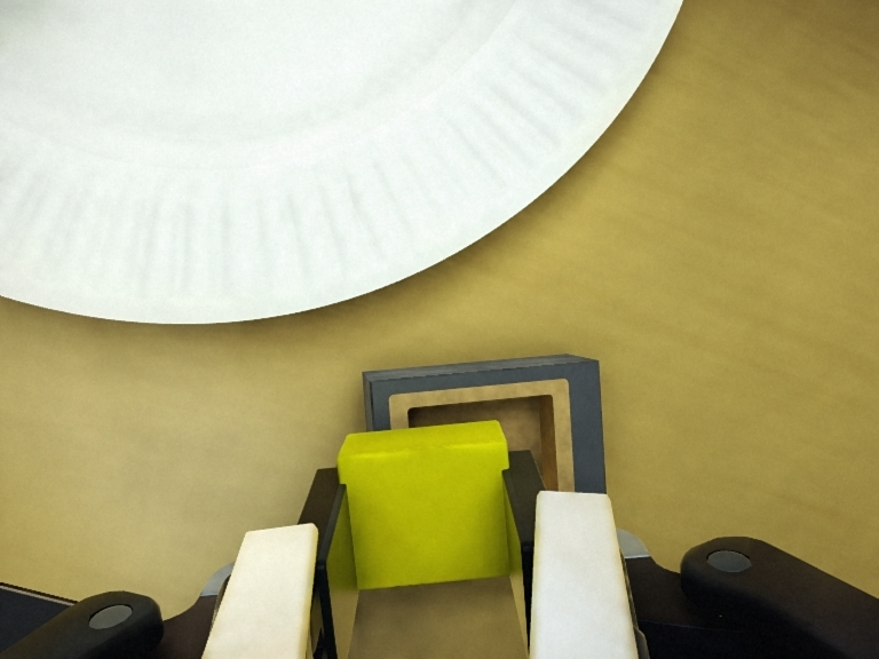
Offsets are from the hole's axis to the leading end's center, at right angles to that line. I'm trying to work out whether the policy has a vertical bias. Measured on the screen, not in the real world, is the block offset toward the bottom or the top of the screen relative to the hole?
Bottom
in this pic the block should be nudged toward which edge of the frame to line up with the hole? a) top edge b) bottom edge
a
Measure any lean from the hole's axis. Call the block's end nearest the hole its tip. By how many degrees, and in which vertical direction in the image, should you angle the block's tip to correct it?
3.5° down
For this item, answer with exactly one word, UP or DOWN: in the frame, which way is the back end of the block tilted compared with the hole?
DOWN
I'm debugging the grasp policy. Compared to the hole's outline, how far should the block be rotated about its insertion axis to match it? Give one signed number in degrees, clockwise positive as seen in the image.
1.7°
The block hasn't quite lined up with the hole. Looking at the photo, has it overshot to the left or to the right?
It has overshot to the left.
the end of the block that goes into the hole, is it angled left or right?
right
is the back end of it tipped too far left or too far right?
left
